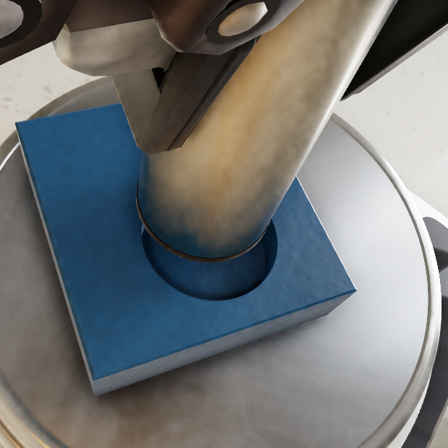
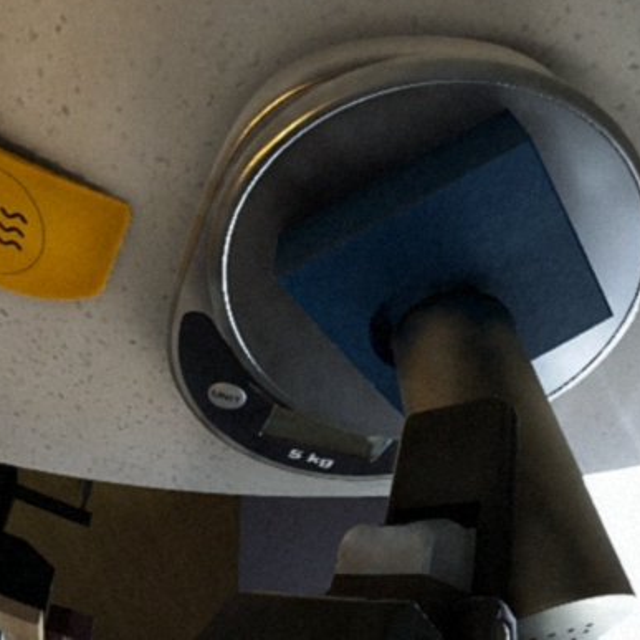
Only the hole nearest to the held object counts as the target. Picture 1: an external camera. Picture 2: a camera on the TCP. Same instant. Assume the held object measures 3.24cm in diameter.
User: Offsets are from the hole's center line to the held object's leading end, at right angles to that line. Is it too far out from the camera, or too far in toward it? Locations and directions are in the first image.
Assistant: Too far out from the camera, 3.3 mm.

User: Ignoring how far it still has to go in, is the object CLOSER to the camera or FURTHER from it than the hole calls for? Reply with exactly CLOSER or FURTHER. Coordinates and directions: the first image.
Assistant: FURTHER

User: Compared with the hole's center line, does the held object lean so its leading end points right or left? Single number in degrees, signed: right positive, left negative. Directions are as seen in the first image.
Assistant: 1

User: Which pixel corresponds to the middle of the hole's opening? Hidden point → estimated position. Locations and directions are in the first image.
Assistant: (210,235)

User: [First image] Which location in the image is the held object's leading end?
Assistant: (204,201)

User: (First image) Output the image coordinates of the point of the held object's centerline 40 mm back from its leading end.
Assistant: (243,78)

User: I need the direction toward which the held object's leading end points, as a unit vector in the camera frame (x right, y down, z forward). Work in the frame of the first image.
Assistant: [-0.14, 0.42, 0.89]

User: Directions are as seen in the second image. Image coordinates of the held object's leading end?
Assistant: (453,338)

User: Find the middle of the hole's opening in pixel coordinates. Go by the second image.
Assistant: (432,329)

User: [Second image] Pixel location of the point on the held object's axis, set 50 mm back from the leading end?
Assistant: (504,497)

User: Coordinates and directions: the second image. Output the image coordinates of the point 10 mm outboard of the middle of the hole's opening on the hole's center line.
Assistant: (438,354)

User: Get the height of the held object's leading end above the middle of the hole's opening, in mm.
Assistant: 8.5 mm

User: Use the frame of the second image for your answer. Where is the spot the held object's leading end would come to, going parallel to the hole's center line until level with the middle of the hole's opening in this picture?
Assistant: (447,317)

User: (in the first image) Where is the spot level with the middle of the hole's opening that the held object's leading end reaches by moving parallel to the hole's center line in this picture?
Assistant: (198,218)
